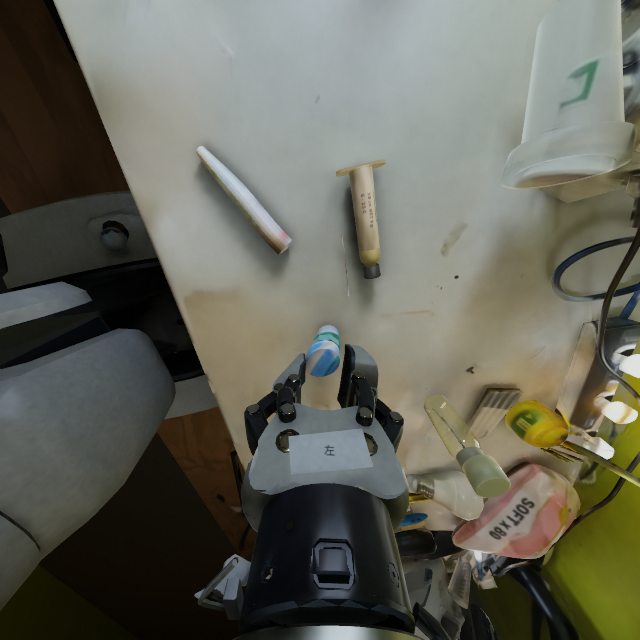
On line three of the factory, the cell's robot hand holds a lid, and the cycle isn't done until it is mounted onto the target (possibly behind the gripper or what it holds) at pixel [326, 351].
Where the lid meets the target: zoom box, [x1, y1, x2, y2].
[280, 300, 380, 400]
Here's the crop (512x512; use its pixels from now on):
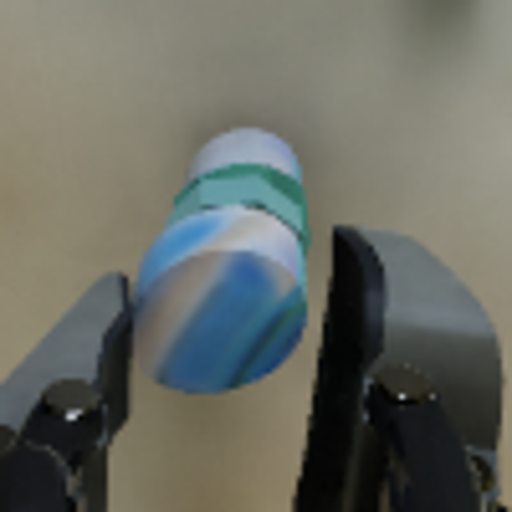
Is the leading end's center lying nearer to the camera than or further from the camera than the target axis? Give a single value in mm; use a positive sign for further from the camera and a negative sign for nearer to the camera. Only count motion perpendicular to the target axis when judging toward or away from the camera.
-0.5
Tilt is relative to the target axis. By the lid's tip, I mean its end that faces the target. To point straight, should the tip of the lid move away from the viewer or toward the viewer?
away
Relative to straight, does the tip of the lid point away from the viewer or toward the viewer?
toward
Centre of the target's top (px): x=236, y=264
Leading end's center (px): x=219, y=277
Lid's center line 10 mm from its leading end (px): x=220, y=310
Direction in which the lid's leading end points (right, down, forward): [-0.01, -0.47, 0.88]
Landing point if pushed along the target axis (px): x=219, y=262
